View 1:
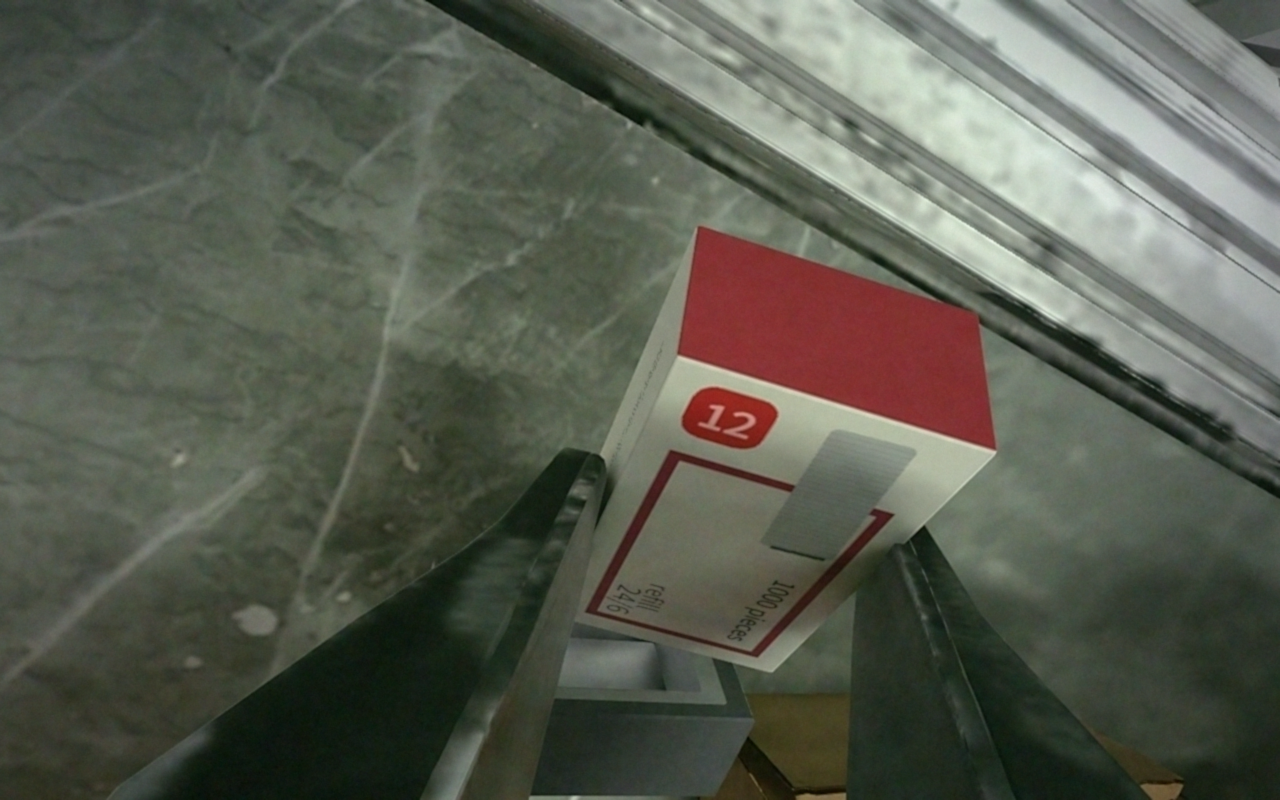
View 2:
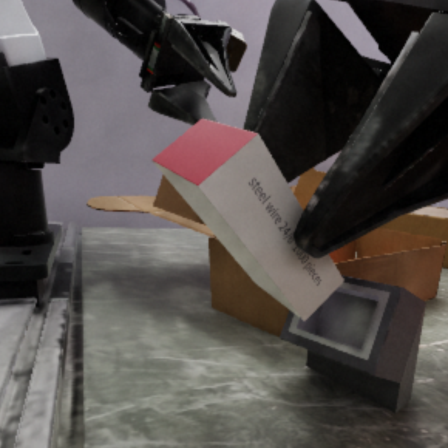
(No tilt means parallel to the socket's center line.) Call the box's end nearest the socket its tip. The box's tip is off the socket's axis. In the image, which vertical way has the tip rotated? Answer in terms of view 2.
Down
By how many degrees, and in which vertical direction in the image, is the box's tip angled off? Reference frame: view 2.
20.8° down
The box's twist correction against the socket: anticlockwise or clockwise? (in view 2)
The twist correction is anticlockwise.
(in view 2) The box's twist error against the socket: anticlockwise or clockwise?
The twist error is clockwise.
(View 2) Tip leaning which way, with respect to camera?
Away from the camera.
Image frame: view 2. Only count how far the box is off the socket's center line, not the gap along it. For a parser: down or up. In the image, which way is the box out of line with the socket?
up
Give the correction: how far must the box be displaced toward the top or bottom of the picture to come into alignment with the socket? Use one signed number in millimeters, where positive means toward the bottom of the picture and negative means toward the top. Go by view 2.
+5.4 mm
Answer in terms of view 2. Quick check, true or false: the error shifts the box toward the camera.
False
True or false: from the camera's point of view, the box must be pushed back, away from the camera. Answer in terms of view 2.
False
